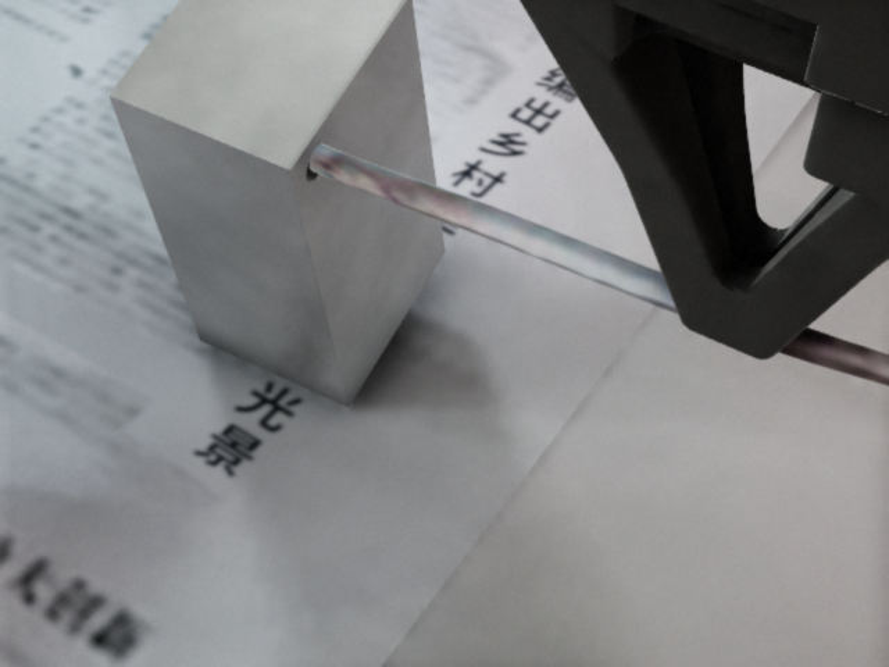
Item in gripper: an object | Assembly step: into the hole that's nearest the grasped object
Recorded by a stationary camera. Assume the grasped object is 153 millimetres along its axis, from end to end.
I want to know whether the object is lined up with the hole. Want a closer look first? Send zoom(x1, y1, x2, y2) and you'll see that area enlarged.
zoom(240, 40, 430, 230)
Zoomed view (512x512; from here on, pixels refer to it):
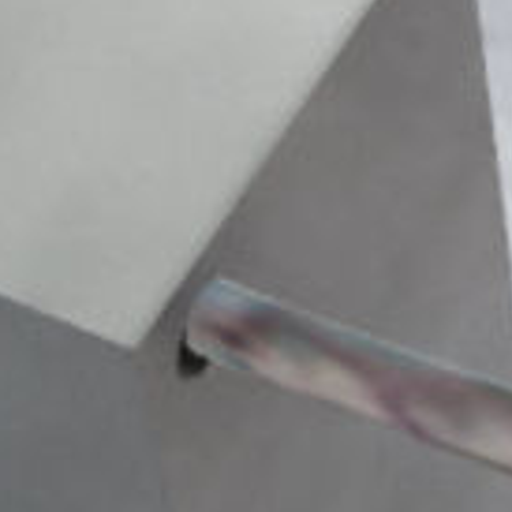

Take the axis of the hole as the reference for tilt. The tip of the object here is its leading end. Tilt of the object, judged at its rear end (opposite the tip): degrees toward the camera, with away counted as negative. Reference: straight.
3°

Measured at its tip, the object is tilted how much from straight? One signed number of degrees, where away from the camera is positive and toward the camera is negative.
+3°

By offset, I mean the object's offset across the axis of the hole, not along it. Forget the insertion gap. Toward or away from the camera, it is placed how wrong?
Too much toward the camera

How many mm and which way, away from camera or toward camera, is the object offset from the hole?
3.9 mm toward the camera.

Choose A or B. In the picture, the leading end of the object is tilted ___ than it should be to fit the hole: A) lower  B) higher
A

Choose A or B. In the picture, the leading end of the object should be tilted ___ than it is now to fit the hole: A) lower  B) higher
B

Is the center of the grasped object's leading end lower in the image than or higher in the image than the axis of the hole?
Higher

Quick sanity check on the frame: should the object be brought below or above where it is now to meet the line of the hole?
Below

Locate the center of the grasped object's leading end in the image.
(205, 315)

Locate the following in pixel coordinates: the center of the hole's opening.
(202, 336)

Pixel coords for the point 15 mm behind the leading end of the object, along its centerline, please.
(418, 393)

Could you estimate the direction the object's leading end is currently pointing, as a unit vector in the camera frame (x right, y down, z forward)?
[-0.87, -0.34, 0.34]

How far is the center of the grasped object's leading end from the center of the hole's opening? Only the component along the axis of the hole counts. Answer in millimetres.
1.3 mm

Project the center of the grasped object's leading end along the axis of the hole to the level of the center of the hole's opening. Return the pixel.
(187, 307)

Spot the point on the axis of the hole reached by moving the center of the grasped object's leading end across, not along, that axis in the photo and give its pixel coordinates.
(220, 344)
